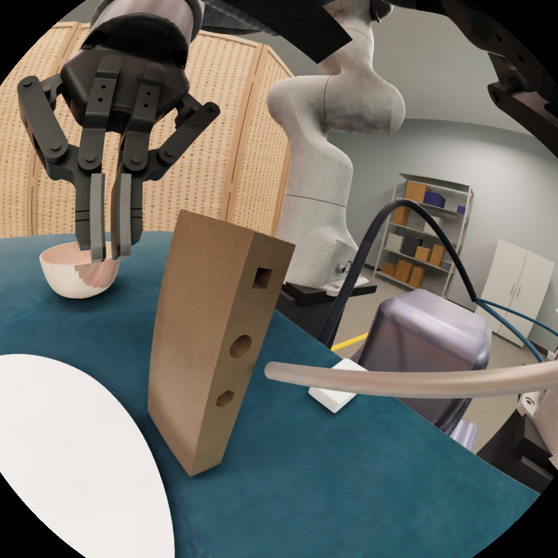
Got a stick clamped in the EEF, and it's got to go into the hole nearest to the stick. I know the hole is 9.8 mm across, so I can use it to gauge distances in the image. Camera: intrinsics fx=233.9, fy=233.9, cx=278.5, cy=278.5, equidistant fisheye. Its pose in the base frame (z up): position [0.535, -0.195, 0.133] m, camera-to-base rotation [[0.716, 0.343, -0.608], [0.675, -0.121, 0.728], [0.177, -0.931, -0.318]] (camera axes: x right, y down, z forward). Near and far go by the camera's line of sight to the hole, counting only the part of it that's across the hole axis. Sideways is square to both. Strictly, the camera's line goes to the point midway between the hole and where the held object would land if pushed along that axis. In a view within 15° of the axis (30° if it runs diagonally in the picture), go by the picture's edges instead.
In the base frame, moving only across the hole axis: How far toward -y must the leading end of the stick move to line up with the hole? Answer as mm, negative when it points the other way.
1.7
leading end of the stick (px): (269, 369)
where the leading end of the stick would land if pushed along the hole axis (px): (244, 349)
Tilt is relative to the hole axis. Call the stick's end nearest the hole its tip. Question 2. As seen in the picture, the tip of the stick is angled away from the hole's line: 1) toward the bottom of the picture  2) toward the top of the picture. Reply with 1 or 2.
1
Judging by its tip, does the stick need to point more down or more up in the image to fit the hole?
up
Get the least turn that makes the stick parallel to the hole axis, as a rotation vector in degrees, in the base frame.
[0, 29, 0]
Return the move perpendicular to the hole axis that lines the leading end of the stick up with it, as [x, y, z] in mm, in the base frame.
[0.0, -1.7, 1.7]
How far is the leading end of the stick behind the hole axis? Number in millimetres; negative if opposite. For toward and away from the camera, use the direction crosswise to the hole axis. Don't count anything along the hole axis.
2.4
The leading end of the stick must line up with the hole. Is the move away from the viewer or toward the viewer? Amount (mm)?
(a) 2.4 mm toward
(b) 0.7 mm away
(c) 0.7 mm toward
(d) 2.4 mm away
a
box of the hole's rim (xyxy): [229, 334, 251, 358]
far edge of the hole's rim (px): (247, 352)
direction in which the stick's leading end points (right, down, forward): [-0.71, 0.15, 0.69]
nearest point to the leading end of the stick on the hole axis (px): (267, 368)
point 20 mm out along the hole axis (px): (282, 379)
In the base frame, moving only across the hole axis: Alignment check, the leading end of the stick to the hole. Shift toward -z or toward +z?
+z
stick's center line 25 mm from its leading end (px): (336, 379)
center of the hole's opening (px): (240, 346)
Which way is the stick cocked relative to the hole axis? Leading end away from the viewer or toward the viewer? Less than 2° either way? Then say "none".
away
